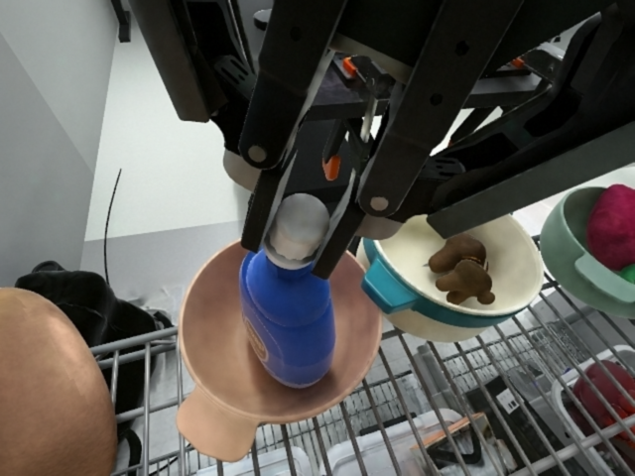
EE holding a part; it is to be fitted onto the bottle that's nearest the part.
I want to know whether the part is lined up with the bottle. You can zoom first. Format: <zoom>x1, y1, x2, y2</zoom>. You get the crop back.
<zoom>210, 140, 350, 280</zoom>
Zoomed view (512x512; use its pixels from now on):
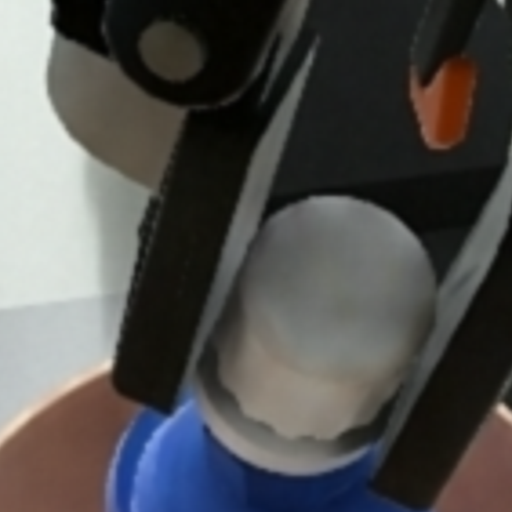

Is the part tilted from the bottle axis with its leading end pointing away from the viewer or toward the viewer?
Away

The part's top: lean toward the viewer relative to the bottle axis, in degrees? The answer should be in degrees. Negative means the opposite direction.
18

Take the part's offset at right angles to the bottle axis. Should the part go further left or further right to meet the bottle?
left
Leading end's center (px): [297, 371]
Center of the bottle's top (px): [284, 405]
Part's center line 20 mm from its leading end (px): [333, 303]
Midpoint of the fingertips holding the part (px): [291, 395]
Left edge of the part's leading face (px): [187, 365]
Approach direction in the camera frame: [-0.07, 0.62, 0.78]
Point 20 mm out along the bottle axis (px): [283, 294]
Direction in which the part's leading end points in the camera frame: [-0.26, 0.34, 0.90]
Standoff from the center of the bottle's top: 0.8 cm
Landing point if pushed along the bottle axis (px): [297, 410]
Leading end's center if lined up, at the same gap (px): [284, 366]
